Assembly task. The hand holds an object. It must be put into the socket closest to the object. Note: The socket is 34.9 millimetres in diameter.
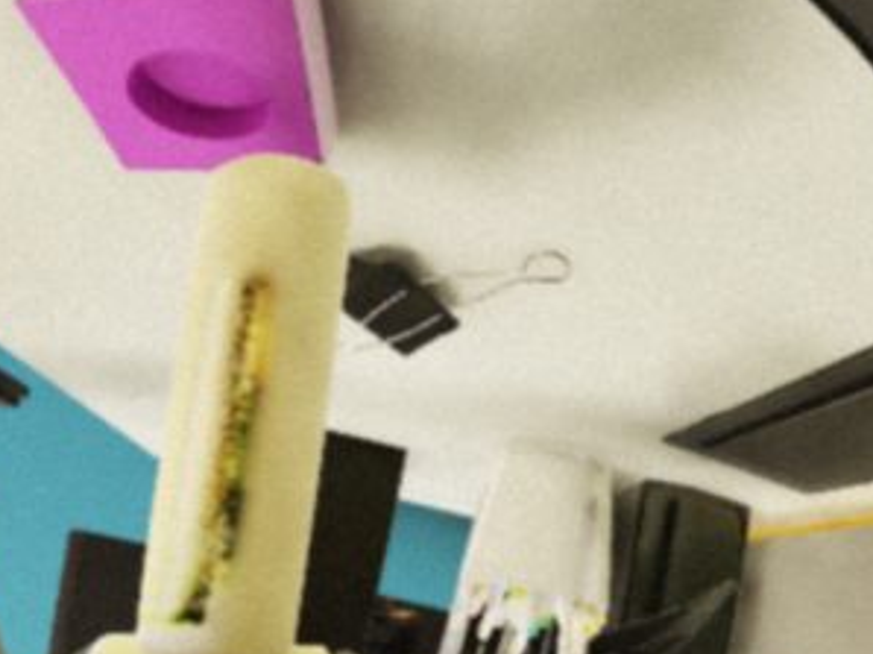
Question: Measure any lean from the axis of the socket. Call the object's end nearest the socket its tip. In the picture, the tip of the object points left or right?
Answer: left
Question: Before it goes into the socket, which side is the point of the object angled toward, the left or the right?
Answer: It's angled toward the left.
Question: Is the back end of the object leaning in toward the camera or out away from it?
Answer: away
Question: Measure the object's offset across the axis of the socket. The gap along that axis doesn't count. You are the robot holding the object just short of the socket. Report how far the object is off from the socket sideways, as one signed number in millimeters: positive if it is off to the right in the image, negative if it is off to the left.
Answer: +22.5 mm
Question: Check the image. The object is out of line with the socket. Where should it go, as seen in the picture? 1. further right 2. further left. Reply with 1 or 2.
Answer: 2
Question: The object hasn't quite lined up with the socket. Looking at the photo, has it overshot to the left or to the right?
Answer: It has overshot to the right.
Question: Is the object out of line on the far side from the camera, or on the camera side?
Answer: On the camera side, 8.0 mm.
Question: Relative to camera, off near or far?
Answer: Near
